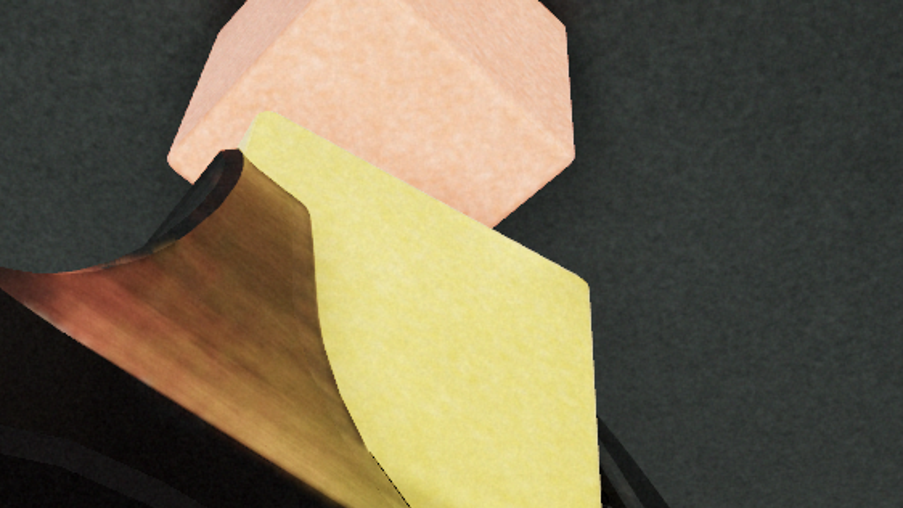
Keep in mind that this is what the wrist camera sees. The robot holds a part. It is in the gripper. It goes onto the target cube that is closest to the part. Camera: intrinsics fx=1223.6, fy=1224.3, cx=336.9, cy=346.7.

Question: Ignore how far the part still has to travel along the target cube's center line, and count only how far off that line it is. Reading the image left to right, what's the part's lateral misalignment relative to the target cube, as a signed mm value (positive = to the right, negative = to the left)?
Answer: +1 mm
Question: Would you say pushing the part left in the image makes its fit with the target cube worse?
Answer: No
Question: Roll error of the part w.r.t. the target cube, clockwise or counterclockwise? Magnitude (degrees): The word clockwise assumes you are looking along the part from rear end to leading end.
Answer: Counterclockwise, 12.0°
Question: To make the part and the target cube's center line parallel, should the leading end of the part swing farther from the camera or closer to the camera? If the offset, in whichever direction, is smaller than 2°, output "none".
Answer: none
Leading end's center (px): (342, 316)
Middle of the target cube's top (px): (364, 163)
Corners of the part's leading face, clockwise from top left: (263, 98), (594, 278), (404, 487), (116, 351)
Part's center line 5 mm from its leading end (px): (336, 349)
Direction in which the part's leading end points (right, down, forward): [0.12, -0.64, 0.76]
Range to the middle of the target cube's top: 14.4 cm
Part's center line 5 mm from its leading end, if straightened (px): (336, 349)
